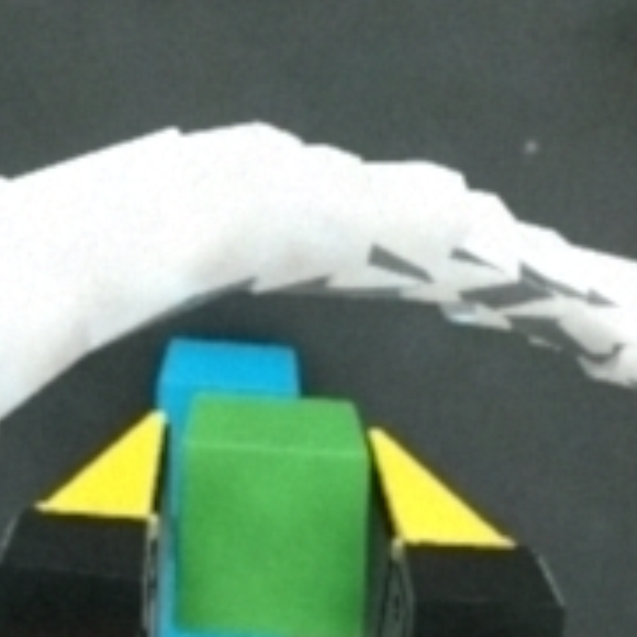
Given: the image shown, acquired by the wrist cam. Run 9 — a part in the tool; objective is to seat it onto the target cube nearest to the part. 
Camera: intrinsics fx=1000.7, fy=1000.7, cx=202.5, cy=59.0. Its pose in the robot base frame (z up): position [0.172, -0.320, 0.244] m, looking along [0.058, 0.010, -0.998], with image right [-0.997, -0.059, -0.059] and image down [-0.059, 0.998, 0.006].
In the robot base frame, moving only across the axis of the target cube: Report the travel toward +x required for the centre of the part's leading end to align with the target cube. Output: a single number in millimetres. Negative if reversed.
9.1
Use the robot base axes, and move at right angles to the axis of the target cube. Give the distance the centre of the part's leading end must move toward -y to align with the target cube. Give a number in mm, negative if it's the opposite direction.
-7.0
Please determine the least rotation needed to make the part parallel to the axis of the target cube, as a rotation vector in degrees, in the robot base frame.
[-4, 0, 0]
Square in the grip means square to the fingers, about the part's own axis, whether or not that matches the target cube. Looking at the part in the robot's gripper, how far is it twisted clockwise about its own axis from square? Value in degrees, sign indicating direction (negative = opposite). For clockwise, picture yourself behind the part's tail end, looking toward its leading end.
-0.5
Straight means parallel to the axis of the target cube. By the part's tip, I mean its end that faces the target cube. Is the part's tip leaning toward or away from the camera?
It's leaning away from the camera.
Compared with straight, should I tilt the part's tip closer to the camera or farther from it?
Closer to the camera.
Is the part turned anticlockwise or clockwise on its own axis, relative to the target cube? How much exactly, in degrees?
Anticlockwise, 0.9°
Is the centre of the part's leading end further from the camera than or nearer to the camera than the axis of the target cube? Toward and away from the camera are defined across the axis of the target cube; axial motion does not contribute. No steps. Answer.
Nearer
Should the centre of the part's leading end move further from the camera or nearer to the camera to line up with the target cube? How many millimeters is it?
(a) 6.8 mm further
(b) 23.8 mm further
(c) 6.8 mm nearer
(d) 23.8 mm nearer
a
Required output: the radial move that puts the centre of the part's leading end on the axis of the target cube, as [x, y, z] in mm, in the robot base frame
[9.1, 7.0, 0.0]
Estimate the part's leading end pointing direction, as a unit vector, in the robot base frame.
[0.00, 0.07, -1.00]
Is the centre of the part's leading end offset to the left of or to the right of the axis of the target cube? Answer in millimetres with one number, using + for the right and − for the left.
9.2
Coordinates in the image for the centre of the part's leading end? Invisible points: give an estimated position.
(269, 477)
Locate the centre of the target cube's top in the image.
(224, 453)
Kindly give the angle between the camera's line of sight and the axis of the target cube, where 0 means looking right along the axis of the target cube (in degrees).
21.9°
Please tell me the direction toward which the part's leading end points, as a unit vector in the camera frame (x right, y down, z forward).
[0.06, 0.06, 1.00]
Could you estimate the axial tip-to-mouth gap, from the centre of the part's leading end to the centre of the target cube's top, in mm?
26.8 mm
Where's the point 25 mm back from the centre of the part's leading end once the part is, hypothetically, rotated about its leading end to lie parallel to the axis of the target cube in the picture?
(270, 542)
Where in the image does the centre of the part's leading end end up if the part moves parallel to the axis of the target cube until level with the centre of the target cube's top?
(268, 424)
